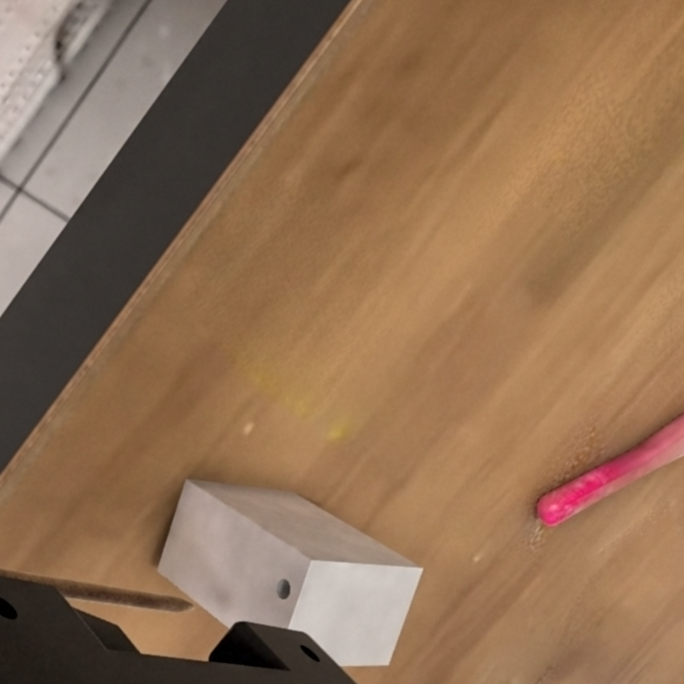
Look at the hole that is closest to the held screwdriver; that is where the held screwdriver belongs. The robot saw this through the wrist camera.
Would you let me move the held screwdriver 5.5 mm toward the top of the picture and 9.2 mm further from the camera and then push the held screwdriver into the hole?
Not yet. That move goes the wrong way. Tilt the held screwdriver's back end 4° toward the bottom of the picture and 20° further from the camera, pivoting on its leading end. Shift the held screwdriver 5.5 mm toward the top of the picture and 9.2 mm nearer to the camera. Then guide it straight in.
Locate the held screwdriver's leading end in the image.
[192, 606]
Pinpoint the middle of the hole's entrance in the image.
[283, 589]
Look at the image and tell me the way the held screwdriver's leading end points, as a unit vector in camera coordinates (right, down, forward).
[0.52, 0.24, 0.82]
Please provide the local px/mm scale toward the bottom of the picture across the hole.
3.8
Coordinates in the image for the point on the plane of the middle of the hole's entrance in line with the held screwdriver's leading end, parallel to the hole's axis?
[259, 608]
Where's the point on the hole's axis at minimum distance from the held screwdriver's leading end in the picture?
[215, 586]
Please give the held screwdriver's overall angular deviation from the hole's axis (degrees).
20
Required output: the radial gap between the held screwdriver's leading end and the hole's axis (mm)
10.7
